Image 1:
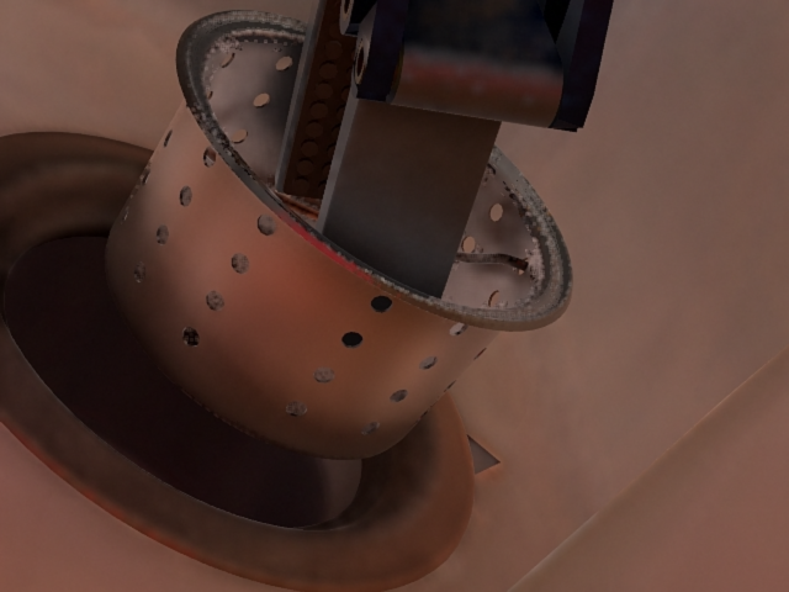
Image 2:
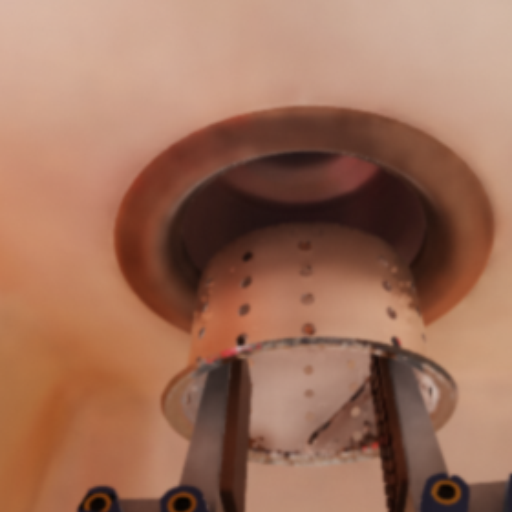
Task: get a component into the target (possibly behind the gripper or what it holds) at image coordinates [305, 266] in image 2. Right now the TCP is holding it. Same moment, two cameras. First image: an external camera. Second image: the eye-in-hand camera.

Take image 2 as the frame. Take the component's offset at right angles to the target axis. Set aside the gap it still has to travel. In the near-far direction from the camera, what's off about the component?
It's too far from the camera.
